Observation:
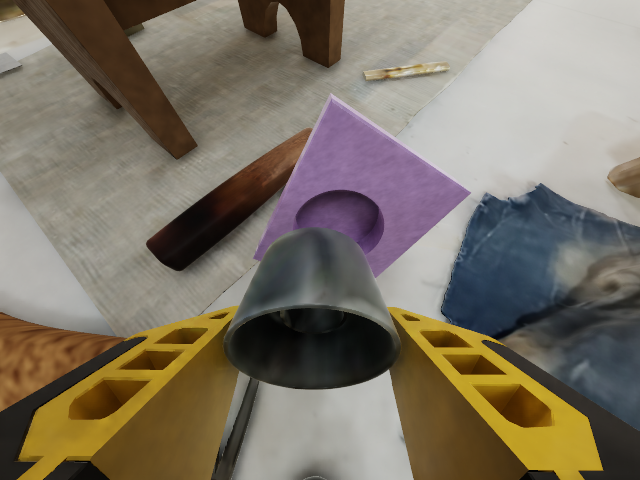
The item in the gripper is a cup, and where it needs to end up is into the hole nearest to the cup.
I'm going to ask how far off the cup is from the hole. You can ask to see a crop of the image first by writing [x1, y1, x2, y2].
[180, 80, 450, 350]
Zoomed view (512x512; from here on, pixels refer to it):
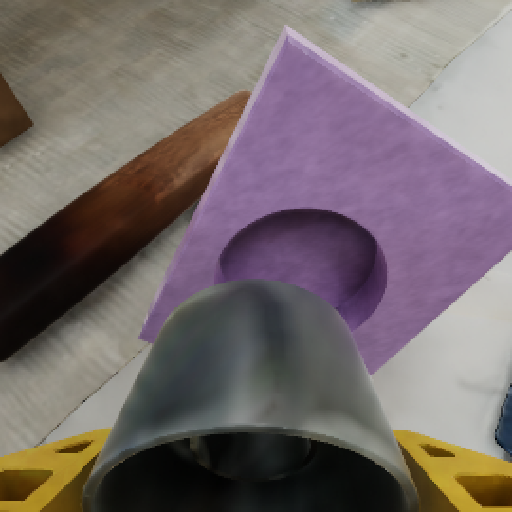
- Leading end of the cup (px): (256, 356)
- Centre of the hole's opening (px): (299, 287)
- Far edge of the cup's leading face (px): (261, 416)
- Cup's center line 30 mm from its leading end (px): (253, 458)
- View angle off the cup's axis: 45°
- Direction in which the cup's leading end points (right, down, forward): [0.00, -0.60, 0.80]
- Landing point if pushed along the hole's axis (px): (258, 279)

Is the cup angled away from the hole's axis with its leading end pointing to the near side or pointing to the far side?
Far side

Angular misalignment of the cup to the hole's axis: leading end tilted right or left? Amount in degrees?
0°

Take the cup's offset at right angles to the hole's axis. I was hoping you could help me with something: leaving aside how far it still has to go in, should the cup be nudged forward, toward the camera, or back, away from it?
back

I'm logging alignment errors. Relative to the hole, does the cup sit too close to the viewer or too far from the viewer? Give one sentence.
It sits too close to the viewer.

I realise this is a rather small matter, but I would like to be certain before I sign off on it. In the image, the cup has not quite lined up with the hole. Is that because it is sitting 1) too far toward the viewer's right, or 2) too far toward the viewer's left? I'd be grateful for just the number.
2
